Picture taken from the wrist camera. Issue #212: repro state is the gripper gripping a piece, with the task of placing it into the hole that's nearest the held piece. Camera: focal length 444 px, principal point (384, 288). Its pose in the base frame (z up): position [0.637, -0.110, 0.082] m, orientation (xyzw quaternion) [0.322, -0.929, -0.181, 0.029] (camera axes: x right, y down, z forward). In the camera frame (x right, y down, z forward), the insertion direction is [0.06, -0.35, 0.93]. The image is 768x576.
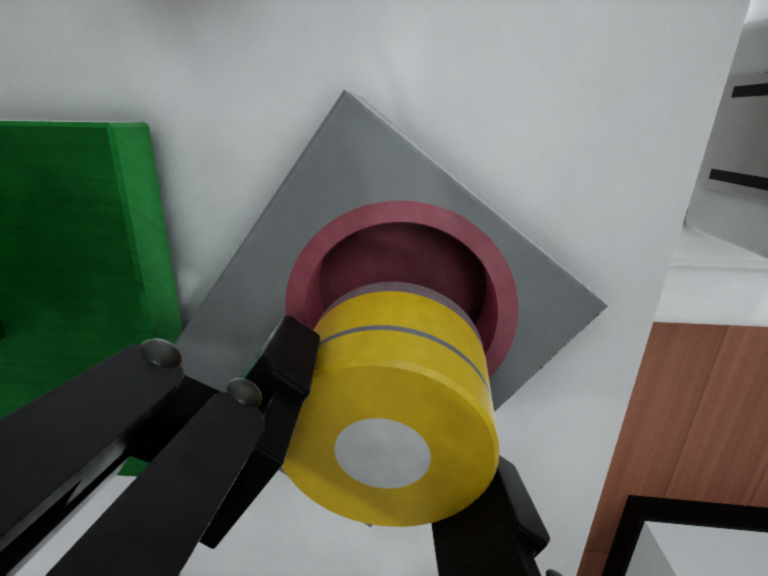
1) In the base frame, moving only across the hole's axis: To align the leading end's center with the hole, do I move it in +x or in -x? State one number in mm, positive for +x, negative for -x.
4.9
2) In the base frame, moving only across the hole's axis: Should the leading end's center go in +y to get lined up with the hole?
no
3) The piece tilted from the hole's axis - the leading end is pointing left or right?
right
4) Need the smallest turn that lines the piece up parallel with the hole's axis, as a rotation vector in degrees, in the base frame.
[7, 2, 0]
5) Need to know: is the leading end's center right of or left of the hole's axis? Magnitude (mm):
0.2 mm left
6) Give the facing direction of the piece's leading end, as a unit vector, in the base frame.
[0.03, -0.12, -0.99]
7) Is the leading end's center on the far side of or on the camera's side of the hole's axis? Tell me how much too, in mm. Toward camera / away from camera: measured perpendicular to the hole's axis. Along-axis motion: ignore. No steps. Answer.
8.8 mm to the far side
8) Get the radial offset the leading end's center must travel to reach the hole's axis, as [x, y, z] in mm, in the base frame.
[4.9, -7.3, 0.0]
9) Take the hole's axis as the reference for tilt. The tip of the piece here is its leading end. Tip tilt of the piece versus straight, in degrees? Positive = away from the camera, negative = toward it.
-6°
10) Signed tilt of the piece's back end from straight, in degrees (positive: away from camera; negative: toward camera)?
+6°
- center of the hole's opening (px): (399, 317)
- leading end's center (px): (396, 358)
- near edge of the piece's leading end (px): (401, 281)
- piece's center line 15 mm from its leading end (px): (389, 405)
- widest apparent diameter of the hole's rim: 193 px
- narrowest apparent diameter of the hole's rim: 176 px
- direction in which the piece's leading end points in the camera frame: [0.11, -0.45, 0.88]
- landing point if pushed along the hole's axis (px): (396, 352)
